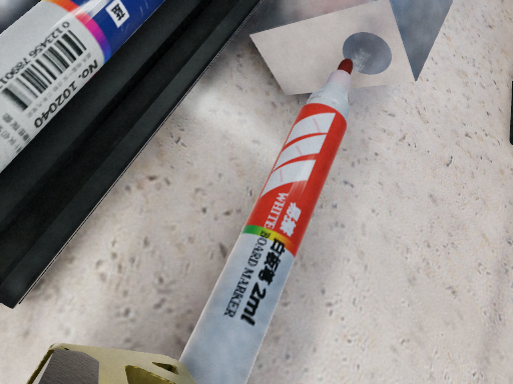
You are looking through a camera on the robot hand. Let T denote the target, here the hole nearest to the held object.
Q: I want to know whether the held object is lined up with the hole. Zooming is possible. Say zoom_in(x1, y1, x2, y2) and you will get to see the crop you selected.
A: zoom_in(230, 0, 420, 190)
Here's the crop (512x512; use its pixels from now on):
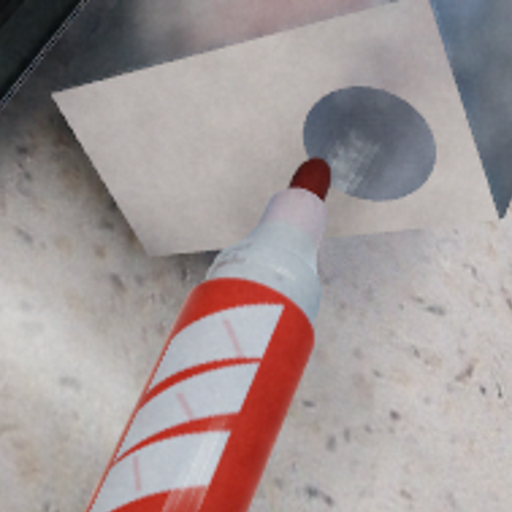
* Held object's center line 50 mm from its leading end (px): (172, 498)
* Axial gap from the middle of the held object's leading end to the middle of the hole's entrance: 0.2 cm
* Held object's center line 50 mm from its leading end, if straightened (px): (135, 479)
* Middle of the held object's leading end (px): (319, 162)
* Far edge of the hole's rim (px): (341, 191)
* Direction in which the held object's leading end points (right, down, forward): [0.40, -0.83, 0.39]
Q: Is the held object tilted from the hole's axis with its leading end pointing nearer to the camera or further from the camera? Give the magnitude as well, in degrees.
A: 0°
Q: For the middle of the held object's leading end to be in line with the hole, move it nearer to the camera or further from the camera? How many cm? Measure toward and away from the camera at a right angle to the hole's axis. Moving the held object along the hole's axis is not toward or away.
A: Nearer, 0.4 cm
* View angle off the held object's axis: 44°
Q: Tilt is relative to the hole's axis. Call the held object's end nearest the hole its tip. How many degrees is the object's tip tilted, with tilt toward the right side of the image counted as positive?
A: -5°
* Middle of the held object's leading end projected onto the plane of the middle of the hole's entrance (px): (324, 154)
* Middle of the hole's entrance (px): (367, 146)
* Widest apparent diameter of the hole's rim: 137 px
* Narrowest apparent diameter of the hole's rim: 110 px
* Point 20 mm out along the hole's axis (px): (302, 263)
